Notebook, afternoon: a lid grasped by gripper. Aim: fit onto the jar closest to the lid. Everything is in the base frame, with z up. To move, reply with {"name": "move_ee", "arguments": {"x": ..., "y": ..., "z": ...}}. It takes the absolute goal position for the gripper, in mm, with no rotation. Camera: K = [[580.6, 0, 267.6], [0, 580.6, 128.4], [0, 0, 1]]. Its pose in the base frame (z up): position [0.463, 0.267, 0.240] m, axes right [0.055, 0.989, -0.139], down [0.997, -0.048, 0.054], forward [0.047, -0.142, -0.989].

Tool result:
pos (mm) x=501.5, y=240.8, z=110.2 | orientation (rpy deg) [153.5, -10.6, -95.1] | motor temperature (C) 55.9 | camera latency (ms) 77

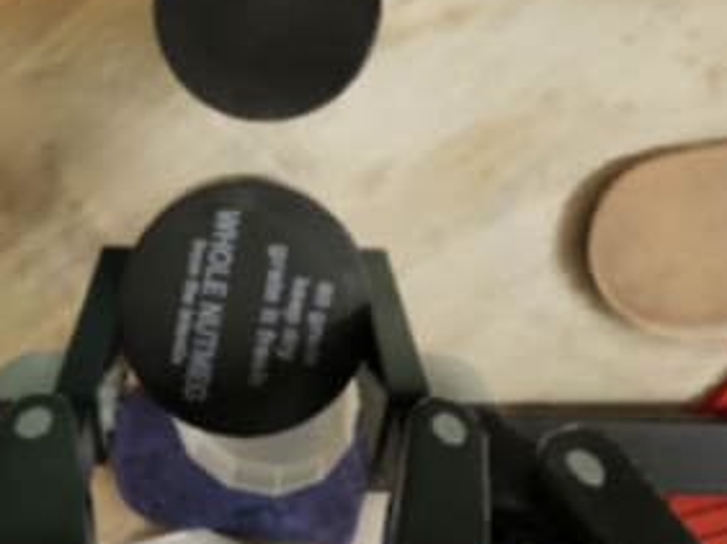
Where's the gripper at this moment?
x=501.5, y=240.8, z=110.2
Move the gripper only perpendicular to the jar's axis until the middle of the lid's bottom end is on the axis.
{"name": "move_ee", "arguments": {"x": 531.5, "y": 241.7, "z": 110.2}}
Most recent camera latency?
77 ms
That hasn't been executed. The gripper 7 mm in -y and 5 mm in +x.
{"name": "move_ee", "arguments": {"x": 506.5, "y": 233.8, "z": 110.2}}
